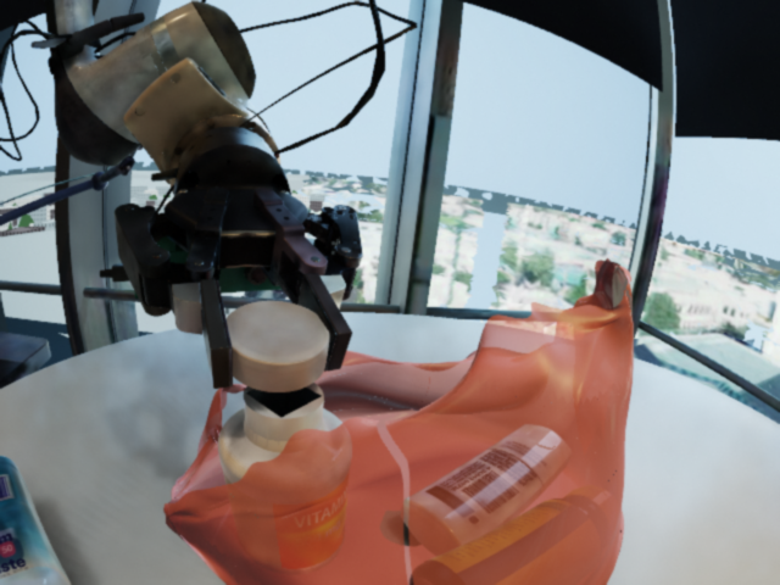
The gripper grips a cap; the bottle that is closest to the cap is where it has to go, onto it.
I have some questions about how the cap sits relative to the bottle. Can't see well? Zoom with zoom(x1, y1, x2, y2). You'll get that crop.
zoom(200, 270, 360, 430)
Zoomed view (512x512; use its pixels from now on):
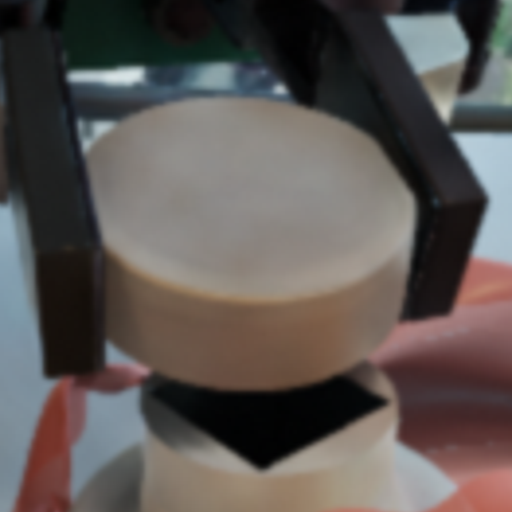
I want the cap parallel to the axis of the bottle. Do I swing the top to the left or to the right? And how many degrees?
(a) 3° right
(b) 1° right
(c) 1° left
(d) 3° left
d
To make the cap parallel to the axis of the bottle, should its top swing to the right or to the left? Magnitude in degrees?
Left, 3°
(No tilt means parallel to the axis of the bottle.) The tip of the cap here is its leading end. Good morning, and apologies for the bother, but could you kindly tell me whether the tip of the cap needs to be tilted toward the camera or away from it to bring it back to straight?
Toward
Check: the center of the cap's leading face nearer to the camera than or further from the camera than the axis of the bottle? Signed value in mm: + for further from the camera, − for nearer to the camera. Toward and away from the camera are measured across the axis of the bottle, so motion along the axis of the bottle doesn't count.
6
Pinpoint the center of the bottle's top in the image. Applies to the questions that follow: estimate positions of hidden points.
(268, 397)
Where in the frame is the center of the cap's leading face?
(240, 273)
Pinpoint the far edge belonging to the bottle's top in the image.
(266, 332)
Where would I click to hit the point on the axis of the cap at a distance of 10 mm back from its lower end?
(244, 204)
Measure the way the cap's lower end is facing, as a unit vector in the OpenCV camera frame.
[-0.22, 0.87, 0.44]
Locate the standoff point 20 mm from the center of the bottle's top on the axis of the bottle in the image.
(267, 245)
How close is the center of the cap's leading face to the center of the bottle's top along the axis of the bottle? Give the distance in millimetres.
13 mm
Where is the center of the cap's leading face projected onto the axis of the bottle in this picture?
(267, 299)
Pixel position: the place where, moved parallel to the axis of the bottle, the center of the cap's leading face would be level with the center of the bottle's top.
(242, 369)
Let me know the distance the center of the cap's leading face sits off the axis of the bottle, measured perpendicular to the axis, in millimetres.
7 mm
